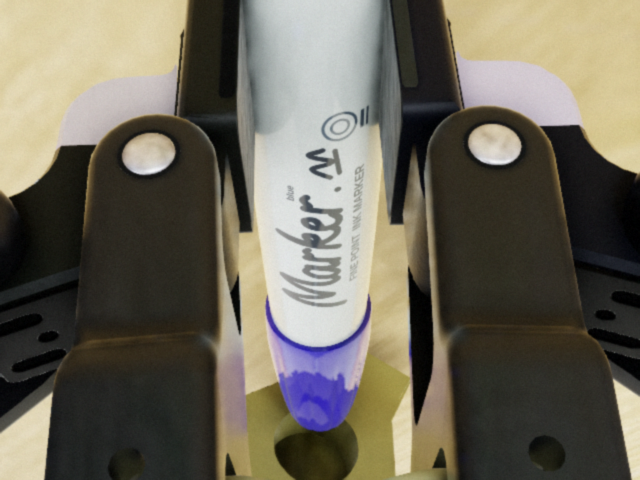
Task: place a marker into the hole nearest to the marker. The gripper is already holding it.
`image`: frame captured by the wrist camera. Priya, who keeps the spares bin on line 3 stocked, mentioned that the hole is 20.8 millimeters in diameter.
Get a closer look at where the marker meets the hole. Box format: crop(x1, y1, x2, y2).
crop(130, 180, 430, 480)
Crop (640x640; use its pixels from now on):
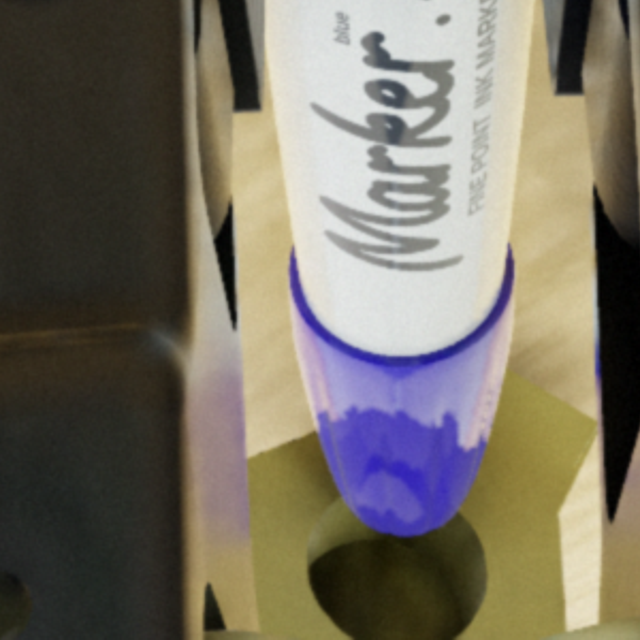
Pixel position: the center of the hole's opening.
(397, 564)
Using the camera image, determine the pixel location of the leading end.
(404, 474)
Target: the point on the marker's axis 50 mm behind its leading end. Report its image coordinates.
(401, 231)
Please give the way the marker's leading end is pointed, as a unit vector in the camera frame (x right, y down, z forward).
[0.01, 0.60, 0.80]
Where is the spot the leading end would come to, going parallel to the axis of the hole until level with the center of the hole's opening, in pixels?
(396, 497)
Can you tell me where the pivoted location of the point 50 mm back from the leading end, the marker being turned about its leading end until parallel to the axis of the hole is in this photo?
(499, 200)
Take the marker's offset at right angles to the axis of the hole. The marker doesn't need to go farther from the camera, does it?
No, it doesn't.
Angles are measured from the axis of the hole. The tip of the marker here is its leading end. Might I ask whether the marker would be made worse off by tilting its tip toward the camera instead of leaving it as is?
No
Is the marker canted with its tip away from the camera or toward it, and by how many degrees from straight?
Tip away from the camera, 8°
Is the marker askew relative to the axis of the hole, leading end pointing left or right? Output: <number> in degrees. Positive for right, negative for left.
+8
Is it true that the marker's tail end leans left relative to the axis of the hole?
yes
